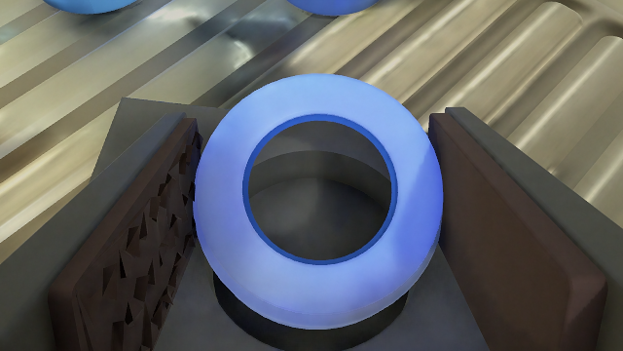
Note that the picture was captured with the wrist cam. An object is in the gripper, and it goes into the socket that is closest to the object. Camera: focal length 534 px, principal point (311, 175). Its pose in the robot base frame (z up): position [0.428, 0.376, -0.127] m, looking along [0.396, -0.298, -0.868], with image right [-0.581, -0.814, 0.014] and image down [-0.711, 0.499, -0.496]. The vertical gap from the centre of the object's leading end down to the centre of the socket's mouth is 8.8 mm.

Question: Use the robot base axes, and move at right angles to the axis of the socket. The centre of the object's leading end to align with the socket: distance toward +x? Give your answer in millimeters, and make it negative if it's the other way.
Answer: -1.8

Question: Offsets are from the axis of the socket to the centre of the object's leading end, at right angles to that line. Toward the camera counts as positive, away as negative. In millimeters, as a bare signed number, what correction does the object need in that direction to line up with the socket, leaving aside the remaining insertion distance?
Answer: 2.7

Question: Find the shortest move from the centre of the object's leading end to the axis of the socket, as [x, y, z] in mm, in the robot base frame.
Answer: [-1.8, 2.0, 0.0]

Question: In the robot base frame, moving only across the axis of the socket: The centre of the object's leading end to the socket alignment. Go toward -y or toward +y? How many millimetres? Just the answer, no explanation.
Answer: +y, 2.0 mm

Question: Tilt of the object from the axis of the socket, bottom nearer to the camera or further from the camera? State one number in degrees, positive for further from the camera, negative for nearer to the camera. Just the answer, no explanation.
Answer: 15

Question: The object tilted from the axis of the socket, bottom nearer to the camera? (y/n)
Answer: no

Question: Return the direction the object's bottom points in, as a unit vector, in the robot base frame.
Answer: [0.21, -0.14, -0.97]

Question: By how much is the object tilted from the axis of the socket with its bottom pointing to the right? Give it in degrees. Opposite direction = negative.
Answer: -1

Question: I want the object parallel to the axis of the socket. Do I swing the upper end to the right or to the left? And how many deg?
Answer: left, 1°
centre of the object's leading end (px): (316, 212)
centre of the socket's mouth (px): (312, 242)
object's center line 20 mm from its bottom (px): (319, 187)
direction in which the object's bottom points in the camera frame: [-0.02, 0.26, 0.97]
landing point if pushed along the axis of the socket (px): (315, 230)
